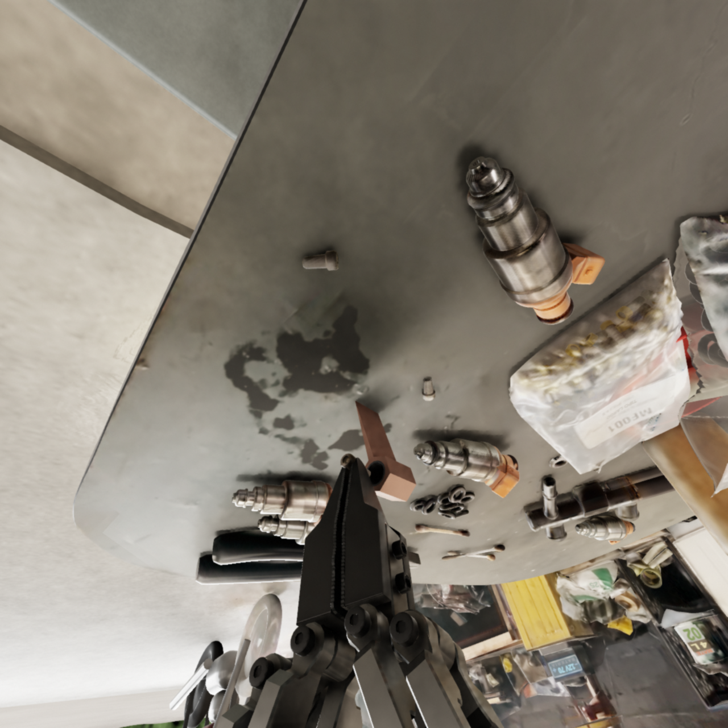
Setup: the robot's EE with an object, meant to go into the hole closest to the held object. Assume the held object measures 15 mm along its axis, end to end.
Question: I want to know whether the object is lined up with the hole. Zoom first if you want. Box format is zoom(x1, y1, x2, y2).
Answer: zoom(340, 430, 440, 530)
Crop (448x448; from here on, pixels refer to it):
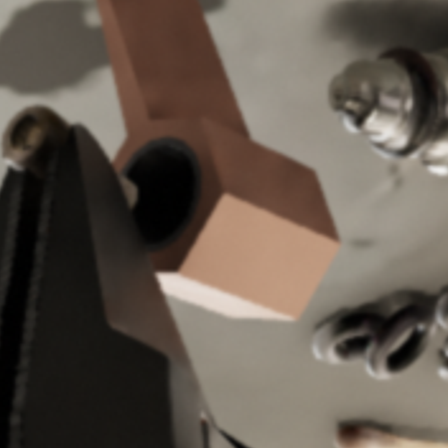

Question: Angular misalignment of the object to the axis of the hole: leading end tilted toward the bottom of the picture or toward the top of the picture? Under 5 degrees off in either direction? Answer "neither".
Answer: Down

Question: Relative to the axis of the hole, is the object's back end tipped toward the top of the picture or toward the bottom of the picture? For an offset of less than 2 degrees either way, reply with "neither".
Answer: Up

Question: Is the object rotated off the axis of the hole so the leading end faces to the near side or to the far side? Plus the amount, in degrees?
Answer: Near side, 2 degrees

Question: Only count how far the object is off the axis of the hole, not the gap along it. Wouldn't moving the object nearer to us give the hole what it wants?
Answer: Yes

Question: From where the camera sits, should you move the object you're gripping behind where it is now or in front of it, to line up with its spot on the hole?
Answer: In front

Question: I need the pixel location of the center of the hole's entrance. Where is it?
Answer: (155, 194)

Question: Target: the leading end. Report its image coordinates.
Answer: (126, 202)

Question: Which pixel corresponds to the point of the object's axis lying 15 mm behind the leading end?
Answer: (24, 132)

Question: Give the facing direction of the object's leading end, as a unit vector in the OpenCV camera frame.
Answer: [0.62, 0.58, 0.53]

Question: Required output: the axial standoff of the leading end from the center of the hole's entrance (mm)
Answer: 2.5 mm

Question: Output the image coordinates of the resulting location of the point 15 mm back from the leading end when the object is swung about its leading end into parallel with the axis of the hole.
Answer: (16, 157)

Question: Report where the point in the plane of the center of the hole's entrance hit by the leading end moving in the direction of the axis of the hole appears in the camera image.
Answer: (142, 209)
